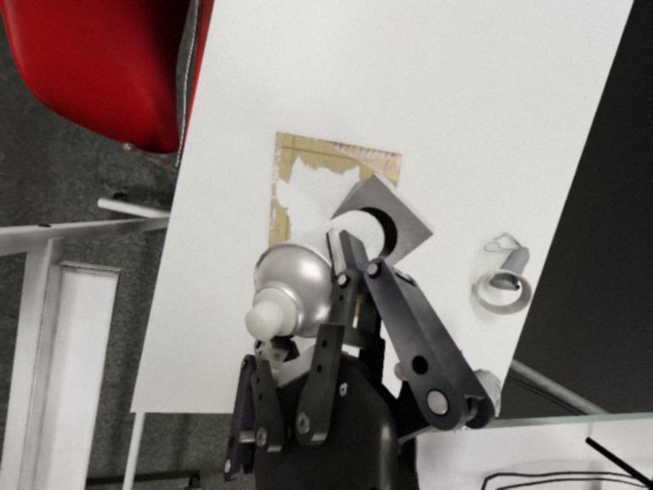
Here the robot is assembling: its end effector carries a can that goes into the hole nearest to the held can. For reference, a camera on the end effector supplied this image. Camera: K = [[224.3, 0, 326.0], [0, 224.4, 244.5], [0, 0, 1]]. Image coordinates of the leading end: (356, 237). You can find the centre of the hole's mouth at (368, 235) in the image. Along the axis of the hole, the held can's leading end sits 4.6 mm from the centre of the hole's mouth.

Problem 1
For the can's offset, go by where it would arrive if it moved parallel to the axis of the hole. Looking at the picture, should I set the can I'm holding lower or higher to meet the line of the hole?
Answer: higher
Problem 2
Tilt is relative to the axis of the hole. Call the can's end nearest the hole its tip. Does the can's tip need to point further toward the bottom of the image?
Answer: Yes
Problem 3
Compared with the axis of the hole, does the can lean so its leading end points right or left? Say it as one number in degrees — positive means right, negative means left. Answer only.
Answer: -2.4
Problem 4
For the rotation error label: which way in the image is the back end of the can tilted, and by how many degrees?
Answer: Right, 2.4°
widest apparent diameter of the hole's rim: 56 px
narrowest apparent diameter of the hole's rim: 54 px
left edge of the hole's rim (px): (342, 232)
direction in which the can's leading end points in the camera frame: [0.38, -0.27, 0.88]
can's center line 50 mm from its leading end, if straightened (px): (341, 248)
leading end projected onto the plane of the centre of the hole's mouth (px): (357, 236)
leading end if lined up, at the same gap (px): (367, 236)
